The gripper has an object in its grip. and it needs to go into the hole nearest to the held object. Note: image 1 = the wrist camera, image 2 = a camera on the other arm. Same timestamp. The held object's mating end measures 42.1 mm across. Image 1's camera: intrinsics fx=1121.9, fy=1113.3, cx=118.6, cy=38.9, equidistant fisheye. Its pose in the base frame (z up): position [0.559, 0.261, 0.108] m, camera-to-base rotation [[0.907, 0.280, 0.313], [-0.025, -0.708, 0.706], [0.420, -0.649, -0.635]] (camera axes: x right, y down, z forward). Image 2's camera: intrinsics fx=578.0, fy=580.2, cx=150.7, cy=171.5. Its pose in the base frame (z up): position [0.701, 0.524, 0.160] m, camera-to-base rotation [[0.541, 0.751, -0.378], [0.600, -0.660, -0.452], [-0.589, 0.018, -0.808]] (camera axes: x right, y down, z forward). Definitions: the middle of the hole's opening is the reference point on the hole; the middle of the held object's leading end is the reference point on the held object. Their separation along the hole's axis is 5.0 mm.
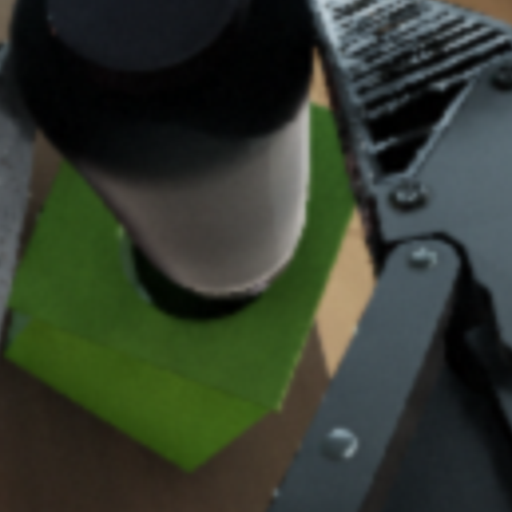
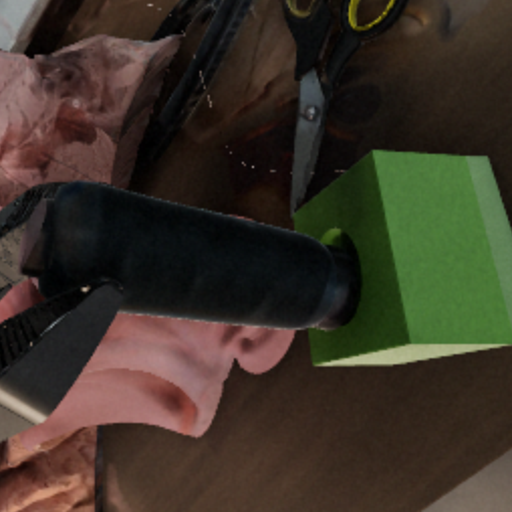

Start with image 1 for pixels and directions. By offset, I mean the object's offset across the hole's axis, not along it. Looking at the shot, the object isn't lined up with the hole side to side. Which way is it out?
Right

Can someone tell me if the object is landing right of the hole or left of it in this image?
It's landing right of it.

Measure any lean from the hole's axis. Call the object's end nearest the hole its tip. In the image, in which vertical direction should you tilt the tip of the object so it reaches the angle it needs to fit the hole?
Up

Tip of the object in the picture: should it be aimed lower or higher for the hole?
higher
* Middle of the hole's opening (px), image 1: (200, 238)
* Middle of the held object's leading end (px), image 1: (225, 229)
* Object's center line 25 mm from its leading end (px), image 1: (216, 200)
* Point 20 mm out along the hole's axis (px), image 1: (195, 230)
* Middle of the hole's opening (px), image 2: (335, 276)
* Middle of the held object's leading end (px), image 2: (331, 287)
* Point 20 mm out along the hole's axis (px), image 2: (294, 275)
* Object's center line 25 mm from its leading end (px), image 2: (281, 278)
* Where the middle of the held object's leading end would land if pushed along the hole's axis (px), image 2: (342, 287)
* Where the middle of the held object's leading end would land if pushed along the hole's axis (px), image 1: (226, 231)

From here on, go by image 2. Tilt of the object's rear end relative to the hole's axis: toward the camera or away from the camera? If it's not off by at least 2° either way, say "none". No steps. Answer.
Toward

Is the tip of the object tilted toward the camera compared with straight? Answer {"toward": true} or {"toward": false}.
{"toward": false}
